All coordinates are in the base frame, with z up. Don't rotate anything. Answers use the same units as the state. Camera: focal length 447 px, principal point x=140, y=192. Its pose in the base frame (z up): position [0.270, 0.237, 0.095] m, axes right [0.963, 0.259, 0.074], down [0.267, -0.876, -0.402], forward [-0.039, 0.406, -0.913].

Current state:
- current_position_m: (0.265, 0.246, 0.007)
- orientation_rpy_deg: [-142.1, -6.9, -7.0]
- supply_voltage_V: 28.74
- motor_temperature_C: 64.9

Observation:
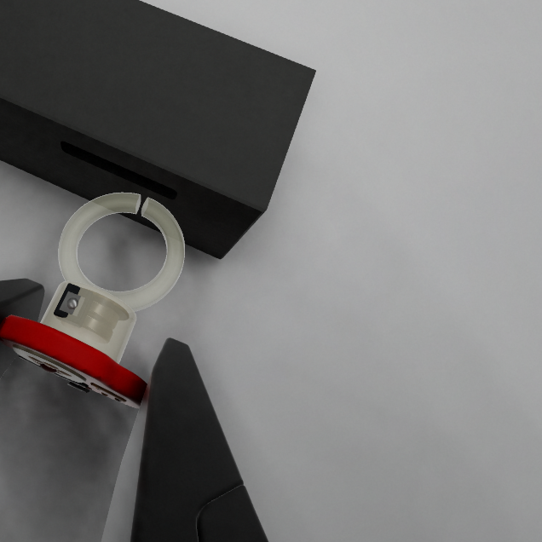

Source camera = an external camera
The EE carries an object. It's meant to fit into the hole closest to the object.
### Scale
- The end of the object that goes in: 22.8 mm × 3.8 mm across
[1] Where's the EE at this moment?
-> (0.265, 0.246, 0.007)
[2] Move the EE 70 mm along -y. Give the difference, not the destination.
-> (0.000, -0.070, 0.000)
